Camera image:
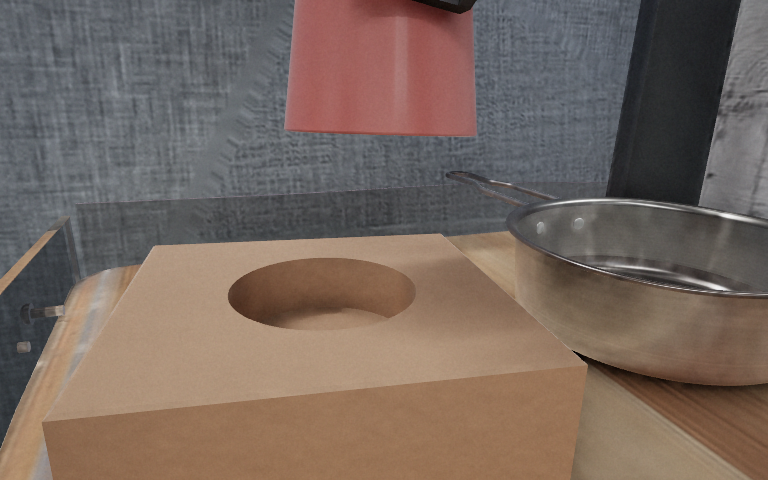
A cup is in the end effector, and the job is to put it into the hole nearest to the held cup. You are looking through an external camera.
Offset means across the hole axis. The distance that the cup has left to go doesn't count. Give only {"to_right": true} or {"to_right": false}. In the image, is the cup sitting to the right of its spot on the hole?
{"to_right": true}
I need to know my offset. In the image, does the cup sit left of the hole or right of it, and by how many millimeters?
Right of it, 12.7 mm
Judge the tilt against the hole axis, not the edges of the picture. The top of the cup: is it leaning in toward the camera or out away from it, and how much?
Out away from the camera, 5 degrees
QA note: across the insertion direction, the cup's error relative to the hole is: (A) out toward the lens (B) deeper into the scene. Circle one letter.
B
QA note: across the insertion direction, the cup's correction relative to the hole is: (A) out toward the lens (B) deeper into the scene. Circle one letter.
A
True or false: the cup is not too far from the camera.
False
